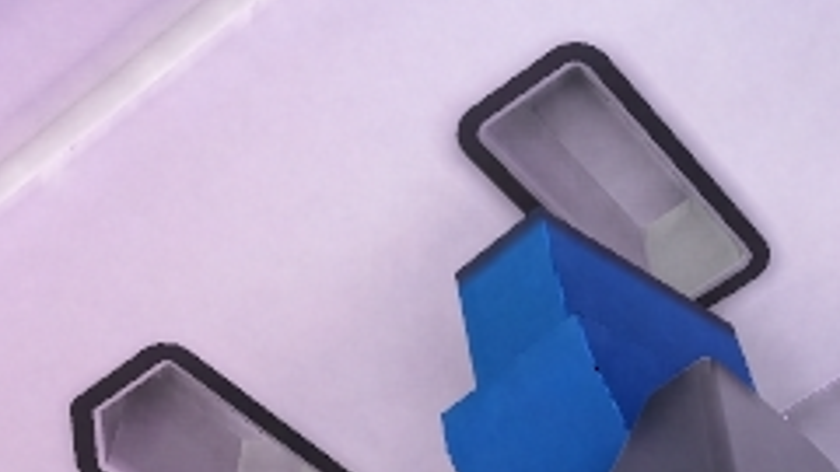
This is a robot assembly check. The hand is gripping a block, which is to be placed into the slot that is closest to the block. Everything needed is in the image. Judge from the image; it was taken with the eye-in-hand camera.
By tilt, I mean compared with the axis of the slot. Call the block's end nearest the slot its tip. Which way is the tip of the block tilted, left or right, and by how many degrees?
Left, 5 degrees
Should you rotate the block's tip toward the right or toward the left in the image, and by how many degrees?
Toward the right, 5°
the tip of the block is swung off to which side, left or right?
left
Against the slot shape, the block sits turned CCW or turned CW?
CCW
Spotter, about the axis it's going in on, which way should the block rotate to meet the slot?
Clockwise
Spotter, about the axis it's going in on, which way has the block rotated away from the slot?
Counterclockwise
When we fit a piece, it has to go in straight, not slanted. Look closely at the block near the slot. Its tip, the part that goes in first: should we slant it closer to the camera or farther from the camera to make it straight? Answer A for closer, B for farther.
B
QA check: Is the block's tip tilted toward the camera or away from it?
The tip is tilted 13° toward the camera.
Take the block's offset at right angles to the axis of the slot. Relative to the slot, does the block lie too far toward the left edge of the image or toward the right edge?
It lies too far toward the left edge.
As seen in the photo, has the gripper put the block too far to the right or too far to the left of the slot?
It has put it too far to the left.
